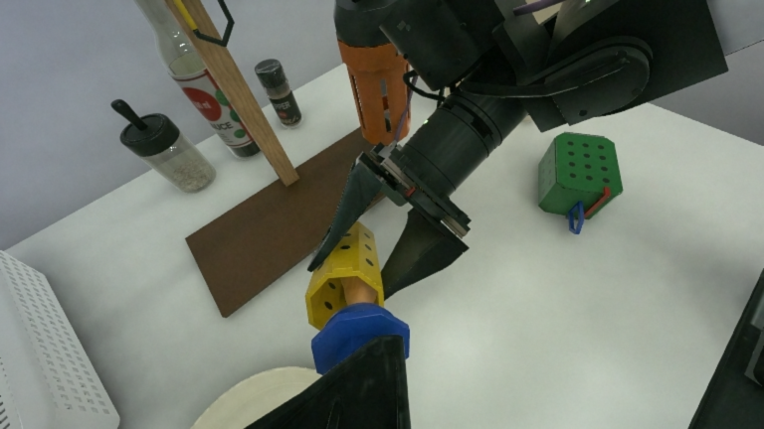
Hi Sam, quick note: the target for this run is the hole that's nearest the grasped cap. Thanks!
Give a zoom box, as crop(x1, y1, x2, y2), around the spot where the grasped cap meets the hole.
crop(310, 190, 480, 360)
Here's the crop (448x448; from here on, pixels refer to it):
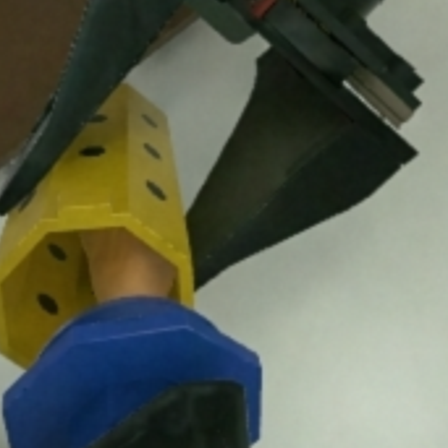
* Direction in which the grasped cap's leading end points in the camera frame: [-0.17, -0.43, 0.89]
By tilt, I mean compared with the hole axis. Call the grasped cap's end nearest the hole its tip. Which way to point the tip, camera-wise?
Away from the camera.
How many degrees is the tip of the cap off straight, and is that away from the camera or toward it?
9.7°, toward the camera
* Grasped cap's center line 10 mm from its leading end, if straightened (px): (131, 396)
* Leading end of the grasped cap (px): (131, 360)
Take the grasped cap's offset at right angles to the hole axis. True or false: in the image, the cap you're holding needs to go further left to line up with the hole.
True
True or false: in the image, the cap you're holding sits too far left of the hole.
False
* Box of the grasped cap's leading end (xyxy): [39, 292, 218, 421]
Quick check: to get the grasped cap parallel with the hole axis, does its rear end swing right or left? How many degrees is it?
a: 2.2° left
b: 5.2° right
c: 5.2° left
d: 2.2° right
c
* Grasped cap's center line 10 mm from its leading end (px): (135, 402)
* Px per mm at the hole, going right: 4.4
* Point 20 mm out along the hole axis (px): (88, 367)
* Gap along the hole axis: 20.0 mm
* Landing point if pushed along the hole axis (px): (130, 301)
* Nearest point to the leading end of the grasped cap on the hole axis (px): (88, 367)
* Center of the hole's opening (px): (92, 307)
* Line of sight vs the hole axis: 34.8°
